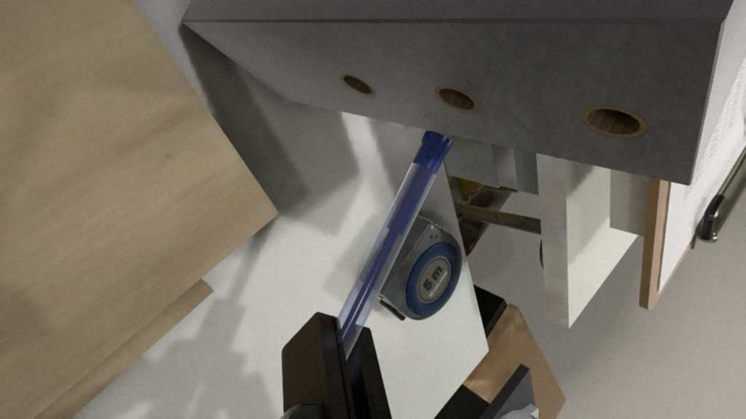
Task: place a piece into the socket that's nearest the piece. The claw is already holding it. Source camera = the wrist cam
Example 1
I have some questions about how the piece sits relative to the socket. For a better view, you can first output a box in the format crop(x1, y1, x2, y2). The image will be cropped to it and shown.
crop(350, 70, 550, 270)
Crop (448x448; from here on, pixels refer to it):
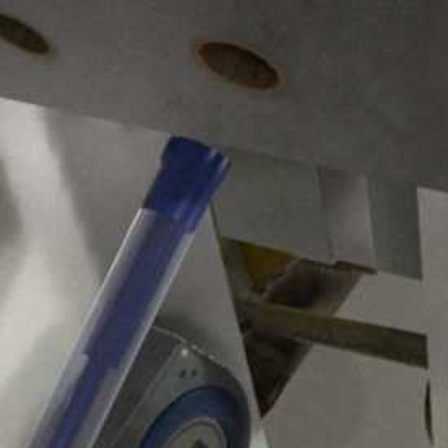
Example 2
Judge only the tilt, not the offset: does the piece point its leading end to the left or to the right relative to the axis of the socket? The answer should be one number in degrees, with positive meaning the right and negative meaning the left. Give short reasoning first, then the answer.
Leading end at (200, 151)
30 mm back along its center line: (99, 361)
If it were straight, that would be at (100, 361)
The difference has a component of 0.5 px to the left
At about 7.84 px/mm, that's 0.5 / 7.84 = 0.1 mm
Its back end leans asin(0.1 / 30) = 0° that way
So: 0
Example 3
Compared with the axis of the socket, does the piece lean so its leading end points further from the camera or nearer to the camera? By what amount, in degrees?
4° nearer
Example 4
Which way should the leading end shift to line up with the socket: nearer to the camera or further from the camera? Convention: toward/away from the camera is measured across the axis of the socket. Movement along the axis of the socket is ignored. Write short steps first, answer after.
Leading end at (200, 151), socket at (238, 66)
Gap along the axis ≈ 10.4 mm
Pushed straight in, it lands at (234, 80)
Its miss has a component of 15.0 px further from the camera
Scale that way ≈ 3.17 px/mm
Offset = 15.0 / 3.17 = 4.7 mm
So: nearer
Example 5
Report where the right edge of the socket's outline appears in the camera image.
(278, 84)
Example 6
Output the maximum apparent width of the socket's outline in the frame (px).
85
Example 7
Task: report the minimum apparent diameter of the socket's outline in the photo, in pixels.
35
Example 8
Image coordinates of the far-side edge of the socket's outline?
(231, 81)
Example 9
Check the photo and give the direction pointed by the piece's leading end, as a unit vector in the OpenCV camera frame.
[0.43, -0.90, -0.01]
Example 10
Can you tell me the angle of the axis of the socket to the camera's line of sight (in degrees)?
67
